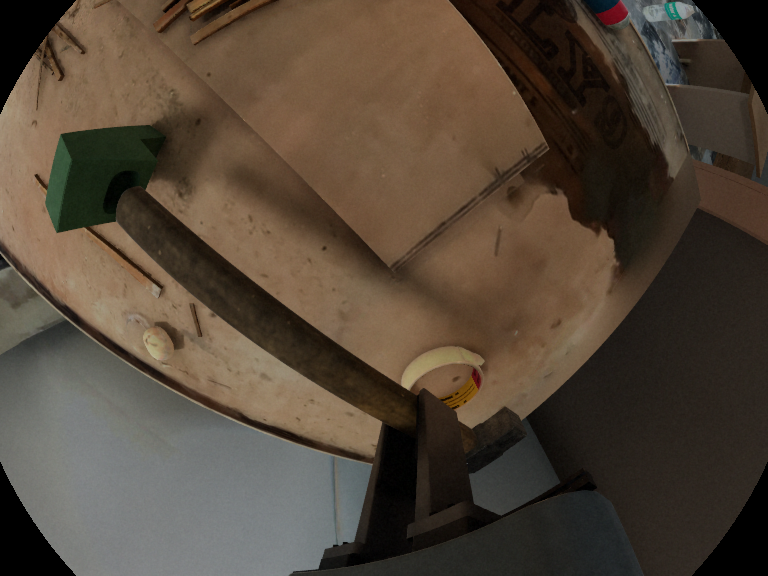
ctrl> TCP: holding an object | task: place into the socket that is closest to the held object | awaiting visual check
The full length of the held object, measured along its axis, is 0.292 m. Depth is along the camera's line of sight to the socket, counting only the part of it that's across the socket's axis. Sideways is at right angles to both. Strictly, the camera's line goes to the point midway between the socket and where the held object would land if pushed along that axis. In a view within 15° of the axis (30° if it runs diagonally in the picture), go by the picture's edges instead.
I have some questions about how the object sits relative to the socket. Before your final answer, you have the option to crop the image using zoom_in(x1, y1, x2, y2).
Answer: zoom_in(40, 140, 260, 360)
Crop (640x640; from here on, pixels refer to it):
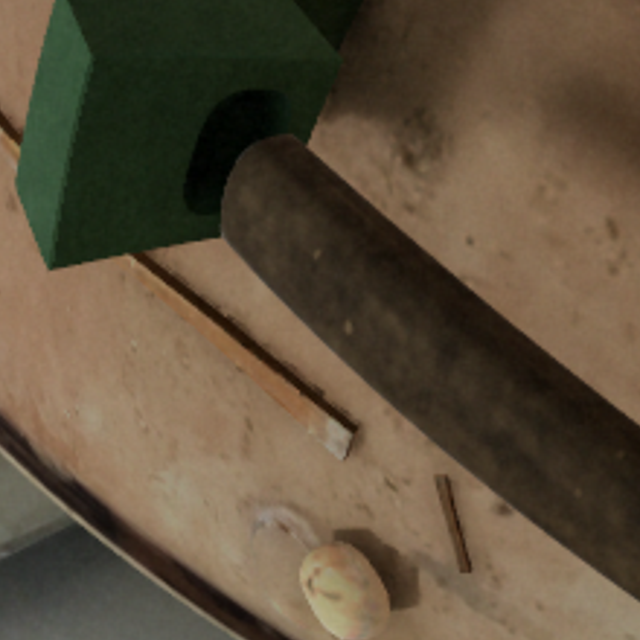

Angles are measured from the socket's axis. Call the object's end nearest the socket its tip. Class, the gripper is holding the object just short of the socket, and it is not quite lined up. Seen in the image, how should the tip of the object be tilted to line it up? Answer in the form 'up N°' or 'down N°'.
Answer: up 8°

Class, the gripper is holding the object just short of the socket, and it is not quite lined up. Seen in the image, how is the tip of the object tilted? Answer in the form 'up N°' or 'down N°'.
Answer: down 8°

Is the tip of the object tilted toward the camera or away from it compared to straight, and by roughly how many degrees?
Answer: Toward the camera, 7°

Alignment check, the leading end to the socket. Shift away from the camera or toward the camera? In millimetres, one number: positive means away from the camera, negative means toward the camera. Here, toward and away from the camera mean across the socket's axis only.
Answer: +3.6
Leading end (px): (250, 179)
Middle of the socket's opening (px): (237, 153)
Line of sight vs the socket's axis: 45°
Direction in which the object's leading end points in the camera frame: [-0.76, -0.60, -0.26]
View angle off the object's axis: 54°

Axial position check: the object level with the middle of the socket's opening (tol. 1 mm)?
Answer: No
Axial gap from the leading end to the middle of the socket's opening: 12.2 mm
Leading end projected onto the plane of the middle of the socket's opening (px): (227, 146)
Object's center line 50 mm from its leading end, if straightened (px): (373, 342)
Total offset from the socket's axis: 3.7 mm
